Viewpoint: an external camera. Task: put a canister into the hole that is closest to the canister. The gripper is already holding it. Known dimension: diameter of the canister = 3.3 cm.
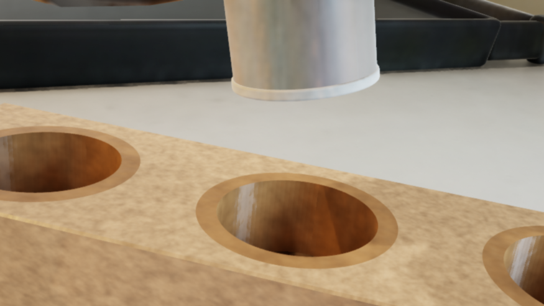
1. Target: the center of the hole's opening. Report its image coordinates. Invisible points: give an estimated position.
(297, 214)
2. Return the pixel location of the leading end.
(305, 81)
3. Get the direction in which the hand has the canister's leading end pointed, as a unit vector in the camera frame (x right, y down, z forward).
[0.08, 0.93, 0.36]
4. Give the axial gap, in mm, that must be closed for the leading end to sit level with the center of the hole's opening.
32.2 mm
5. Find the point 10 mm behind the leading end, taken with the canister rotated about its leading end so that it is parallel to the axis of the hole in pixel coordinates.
(310, 37)
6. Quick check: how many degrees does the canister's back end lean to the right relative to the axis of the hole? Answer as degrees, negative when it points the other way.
-11
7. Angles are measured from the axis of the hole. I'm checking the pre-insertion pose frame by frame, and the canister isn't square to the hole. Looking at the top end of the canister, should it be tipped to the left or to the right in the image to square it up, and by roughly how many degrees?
To the right, about 11°
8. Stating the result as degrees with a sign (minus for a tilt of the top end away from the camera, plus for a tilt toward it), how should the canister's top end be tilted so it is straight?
+2°
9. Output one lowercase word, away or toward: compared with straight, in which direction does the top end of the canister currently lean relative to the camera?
away
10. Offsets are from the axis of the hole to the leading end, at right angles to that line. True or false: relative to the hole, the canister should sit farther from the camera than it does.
False
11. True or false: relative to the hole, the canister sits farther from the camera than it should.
True
